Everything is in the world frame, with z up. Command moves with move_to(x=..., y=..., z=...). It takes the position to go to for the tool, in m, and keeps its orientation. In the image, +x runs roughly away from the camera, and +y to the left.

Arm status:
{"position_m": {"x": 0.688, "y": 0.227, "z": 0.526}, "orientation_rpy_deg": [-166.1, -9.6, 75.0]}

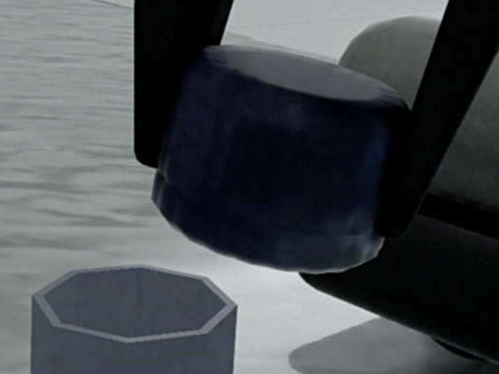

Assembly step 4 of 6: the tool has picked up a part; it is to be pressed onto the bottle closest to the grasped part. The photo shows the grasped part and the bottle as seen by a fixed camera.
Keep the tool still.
move_to(x=0.688, y=0.227, z=0.526)
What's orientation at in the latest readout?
[-166.1, -9.6, 75.0]
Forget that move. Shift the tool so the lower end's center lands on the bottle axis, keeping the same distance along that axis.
move_to(x=0.683, y=0.245, z=0.526)
